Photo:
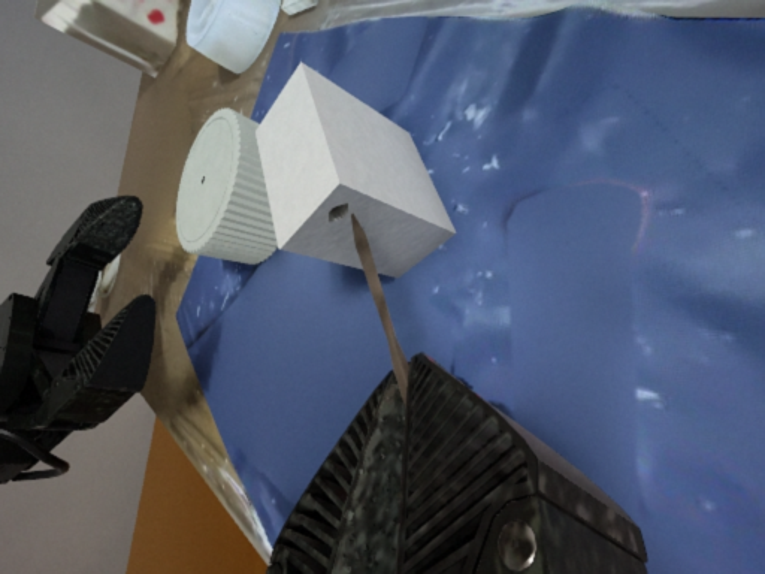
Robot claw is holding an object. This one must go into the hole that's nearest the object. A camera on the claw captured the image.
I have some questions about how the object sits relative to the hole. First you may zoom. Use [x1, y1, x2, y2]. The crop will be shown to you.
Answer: [300, 170, 450, 320]
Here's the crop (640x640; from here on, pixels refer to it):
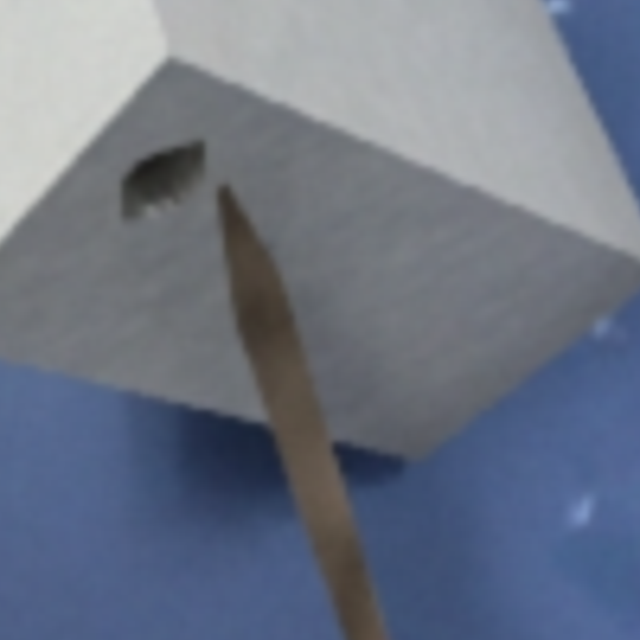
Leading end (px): x=222, y=189
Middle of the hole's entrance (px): x=163, y=181
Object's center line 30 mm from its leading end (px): x=336, y=540
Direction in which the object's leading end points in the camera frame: [-0.28, -0.84, 0.47]
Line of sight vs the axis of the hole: 51°
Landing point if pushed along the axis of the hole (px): x=221, y=187
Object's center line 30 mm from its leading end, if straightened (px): x=337, y=544
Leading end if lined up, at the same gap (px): x=163, y=183
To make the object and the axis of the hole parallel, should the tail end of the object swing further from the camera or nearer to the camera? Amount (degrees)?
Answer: Further, 1°
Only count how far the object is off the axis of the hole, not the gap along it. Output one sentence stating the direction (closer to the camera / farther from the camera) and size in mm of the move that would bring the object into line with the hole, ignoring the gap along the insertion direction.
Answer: Move it 2.5 mm closer to the camera.
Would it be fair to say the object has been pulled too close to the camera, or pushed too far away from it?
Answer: pushed
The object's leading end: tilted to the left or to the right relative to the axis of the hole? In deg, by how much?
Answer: 0°
